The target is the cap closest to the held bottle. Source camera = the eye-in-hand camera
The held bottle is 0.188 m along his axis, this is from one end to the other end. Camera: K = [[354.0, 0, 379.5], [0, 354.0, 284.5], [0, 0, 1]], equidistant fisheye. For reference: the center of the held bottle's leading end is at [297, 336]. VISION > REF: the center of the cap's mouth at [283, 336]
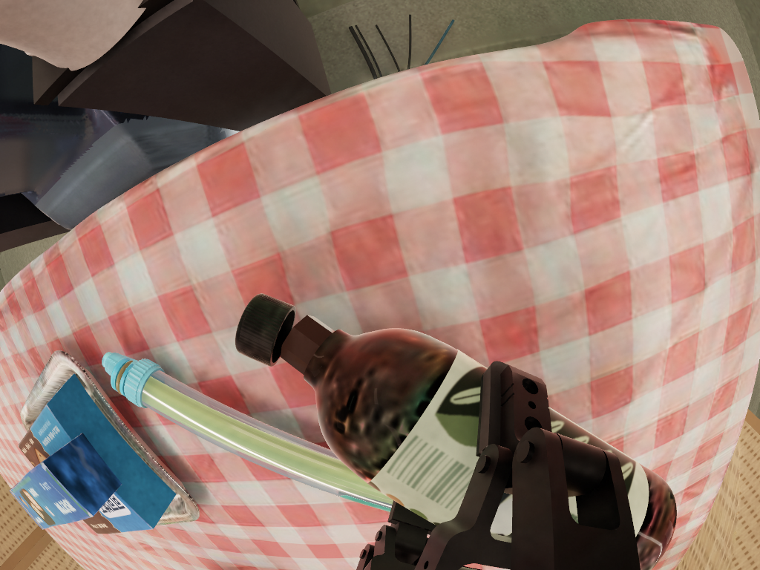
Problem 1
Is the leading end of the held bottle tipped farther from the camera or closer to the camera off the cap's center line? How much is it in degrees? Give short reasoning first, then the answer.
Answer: If it were straight, the held bottle would be seen about 81° from end-on
It's seen about 71° from end-on
Its rear end leans 81 - 71 = 10° closer to the camera, so its leading end points farther from the camera
So: Farther, 10 deg

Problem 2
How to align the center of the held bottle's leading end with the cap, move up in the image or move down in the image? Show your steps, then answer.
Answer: Leading end at [297, 336], cap at [283, 336]
Gap along the axis ≈ 5.7 mm
Pushed straight in, it lands at [285, 331]
Its miss has a component of 5.4 px up in the image
Scale that way ≈ 2.28 px/mm
Offset = 5.4 / 2.28 = 2.4 mm
So: Down

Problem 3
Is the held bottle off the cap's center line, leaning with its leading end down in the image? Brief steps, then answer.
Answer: Leading end at [297, 336]
50 mm back along its center line: [393, 403]
If it were straight, that would be at [405, 376]
The difference has a component of 29.3 px down in the image
At about 2.35 px/mm, that's 29.3 / 2.35 = 12.5 mm
Its rear end leans asin(12.5 / 50) = 14° that way, so its leading end points up in the image
So: No
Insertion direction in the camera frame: [-0.94, -0.35, -0.01]
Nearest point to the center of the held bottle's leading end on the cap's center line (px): [295, 341]
